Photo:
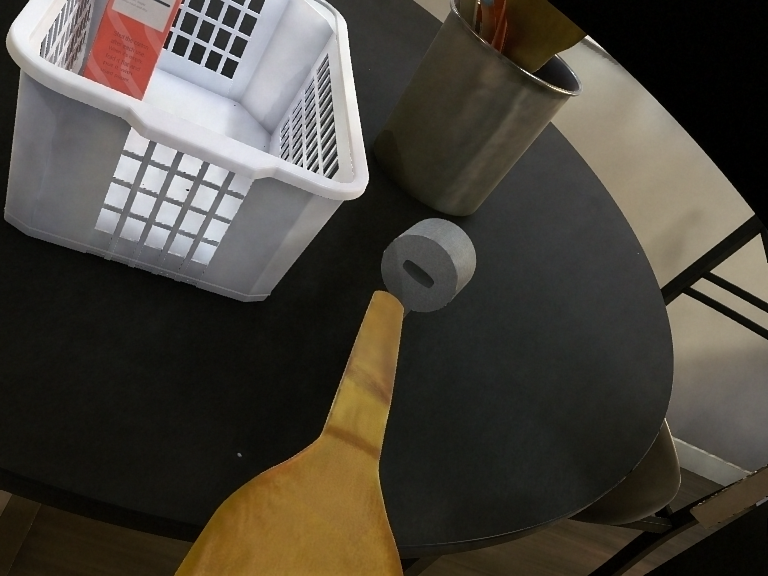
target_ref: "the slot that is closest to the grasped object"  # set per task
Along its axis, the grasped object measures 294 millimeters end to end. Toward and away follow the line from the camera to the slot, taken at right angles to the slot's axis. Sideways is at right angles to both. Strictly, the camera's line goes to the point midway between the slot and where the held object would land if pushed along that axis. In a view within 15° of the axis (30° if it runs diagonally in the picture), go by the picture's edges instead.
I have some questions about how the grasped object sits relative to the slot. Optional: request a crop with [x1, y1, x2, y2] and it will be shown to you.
[280, 210, 470, 400]
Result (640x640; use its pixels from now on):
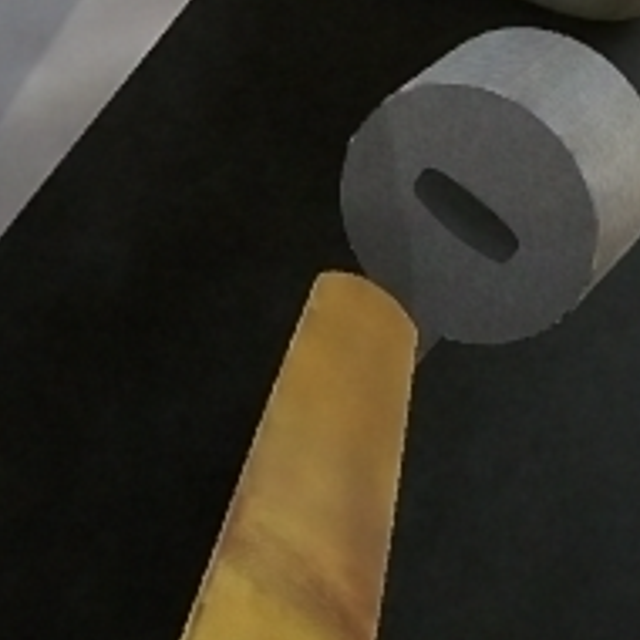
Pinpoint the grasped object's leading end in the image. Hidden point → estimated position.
(368, 299)
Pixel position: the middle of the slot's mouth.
(465, 216)
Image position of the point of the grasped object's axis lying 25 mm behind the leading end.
(353, 347)
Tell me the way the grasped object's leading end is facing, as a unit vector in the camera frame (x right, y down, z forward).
[0.10, -0.30, 0.95]
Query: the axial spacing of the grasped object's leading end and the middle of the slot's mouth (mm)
34.2
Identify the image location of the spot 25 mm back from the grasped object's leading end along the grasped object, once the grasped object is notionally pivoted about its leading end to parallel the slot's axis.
(302, 357)
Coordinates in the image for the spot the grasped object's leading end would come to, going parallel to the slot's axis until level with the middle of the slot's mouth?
(447, 229)
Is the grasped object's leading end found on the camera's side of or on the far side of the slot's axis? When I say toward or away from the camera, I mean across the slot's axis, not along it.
far side
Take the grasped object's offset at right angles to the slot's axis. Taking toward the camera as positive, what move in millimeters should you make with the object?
4.8 mm
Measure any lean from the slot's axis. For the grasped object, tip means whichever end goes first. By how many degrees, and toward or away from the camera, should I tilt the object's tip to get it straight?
19 degrees, toward the camera.
